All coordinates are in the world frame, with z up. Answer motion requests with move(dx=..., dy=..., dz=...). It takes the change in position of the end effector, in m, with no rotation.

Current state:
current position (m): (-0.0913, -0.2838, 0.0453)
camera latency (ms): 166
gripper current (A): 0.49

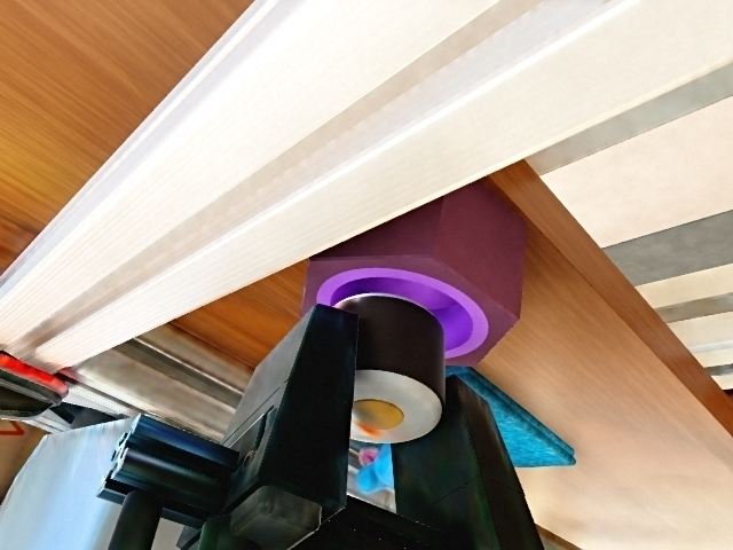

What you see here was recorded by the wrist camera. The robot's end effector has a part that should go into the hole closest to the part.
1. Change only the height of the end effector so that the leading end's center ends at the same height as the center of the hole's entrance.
move(dx=0.0000, dy=0.0000, dz=-0.0041)
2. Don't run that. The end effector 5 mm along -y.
move(dx=0.0000, dy=-0.0050, dz=0.0000)
